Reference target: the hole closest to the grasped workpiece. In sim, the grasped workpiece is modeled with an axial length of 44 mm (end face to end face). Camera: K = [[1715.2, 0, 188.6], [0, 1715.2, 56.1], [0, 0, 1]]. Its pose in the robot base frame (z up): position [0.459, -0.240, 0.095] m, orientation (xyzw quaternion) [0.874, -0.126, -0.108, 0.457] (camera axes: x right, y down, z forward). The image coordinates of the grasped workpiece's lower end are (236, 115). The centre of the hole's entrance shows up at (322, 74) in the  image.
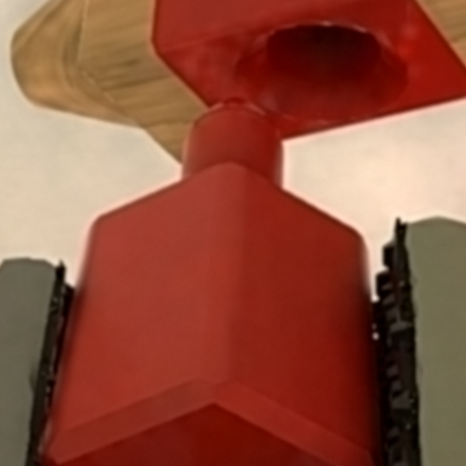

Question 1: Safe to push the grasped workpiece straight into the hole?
Not yet. Tilt the grasped workpiece's tail end 29° further from the camera, pivoting on its leading end. Move the grasped workpiece 6.1 mm to the right. Then push it straight in.
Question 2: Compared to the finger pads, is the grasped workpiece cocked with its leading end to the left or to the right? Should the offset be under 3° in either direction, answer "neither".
neither
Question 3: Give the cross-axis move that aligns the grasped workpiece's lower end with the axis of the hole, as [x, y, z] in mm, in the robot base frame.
[6.0, -1.4, 0.0]
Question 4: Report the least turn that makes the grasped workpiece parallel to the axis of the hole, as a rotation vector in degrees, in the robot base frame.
[27, -10, 0]
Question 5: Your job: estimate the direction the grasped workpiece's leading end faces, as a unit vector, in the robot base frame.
[-0.16, -0.45, -0.88]
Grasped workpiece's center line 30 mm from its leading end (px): (219, 368)
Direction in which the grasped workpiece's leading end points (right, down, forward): [0.06, -0.45, 0.89]
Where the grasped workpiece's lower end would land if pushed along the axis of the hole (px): (239, 73)
